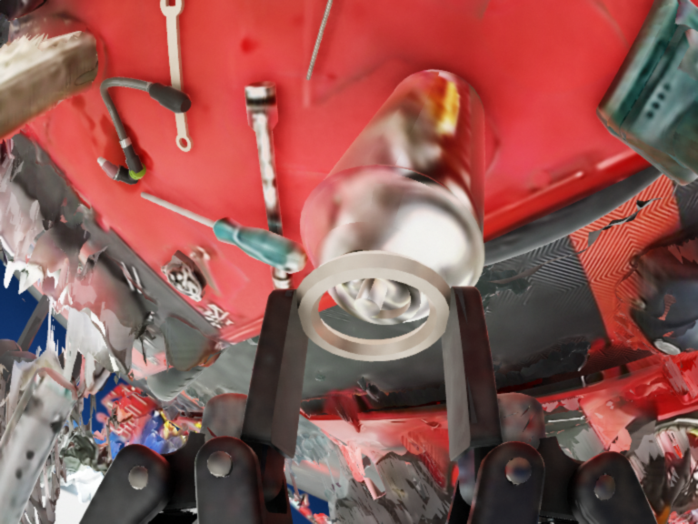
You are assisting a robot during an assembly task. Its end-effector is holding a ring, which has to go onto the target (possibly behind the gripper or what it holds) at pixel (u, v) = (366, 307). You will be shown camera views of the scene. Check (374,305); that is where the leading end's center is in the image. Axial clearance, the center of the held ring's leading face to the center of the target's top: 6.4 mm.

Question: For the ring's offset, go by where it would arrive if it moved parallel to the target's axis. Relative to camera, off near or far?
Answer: Near
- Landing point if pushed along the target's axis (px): (380,288)
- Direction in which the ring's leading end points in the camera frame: [0.06, -0.68, 0.73]
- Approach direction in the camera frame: [0.32, -0.66, 0.68]

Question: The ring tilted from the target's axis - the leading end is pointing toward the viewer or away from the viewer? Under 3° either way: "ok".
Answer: Away

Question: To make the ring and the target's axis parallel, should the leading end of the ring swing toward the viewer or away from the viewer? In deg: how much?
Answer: 4° toward
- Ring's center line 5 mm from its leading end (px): (373,320)
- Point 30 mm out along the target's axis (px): (332,396)

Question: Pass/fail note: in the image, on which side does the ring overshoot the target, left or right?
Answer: Right

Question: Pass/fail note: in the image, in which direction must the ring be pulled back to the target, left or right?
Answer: Left
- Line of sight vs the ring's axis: 50°
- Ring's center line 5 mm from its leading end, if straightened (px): (368,320)
